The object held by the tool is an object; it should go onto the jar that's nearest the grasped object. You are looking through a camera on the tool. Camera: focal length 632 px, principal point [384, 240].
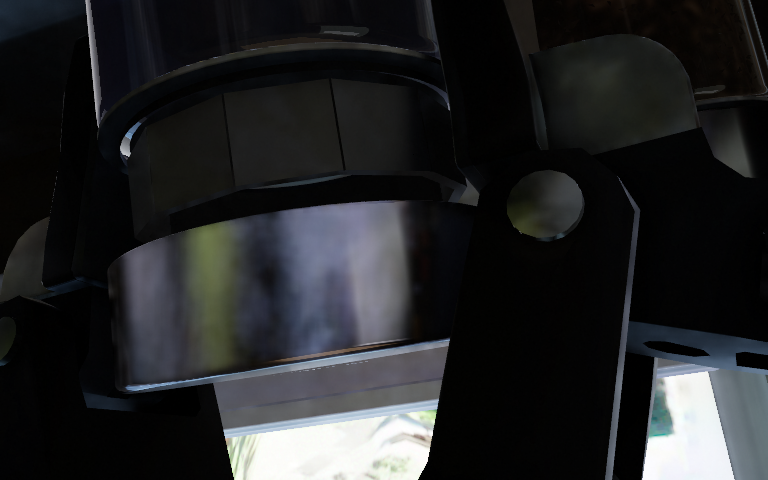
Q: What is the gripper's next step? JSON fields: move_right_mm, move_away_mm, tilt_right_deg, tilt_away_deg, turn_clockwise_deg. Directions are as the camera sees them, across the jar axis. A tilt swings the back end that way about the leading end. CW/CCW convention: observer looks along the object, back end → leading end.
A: {"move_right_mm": 0.1, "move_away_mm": 0.0, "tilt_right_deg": 1, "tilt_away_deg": 1, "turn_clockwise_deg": 0}
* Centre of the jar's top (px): [307, 221]
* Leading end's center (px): [311, 254]
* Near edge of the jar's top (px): [300, 175]
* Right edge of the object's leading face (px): [492, 229]
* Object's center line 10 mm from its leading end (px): [322, 341]
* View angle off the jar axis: 77 degrees
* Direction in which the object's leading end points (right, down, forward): [-0.15, -0.97, 0.19]
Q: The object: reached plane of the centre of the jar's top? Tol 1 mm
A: No
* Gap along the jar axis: 3.9 mm
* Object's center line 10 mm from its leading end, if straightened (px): [324, 340]
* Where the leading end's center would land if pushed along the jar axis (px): [306, 222]
